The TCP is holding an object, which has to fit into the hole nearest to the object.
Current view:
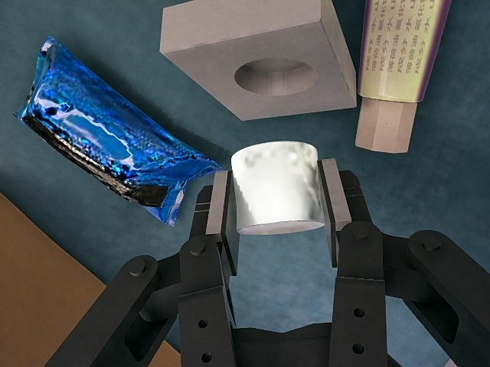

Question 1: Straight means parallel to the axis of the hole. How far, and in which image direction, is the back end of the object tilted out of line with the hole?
6° to the right
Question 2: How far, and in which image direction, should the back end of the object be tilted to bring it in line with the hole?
6° to the left
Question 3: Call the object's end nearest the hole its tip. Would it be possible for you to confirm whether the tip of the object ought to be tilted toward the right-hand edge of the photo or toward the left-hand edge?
It ought to be tilted toward the right-hand edge.
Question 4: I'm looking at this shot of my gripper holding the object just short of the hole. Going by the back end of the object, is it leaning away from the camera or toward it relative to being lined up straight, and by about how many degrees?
Toward the camera, 2°
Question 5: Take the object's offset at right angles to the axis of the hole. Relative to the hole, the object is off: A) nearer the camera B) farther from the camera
A
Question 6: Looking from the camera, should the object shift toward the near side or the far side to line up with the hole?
Far side
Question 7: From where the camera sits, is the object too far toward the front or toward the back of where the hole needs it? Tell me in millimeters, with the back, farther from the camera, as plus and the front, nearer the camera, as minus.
-6.0 mm
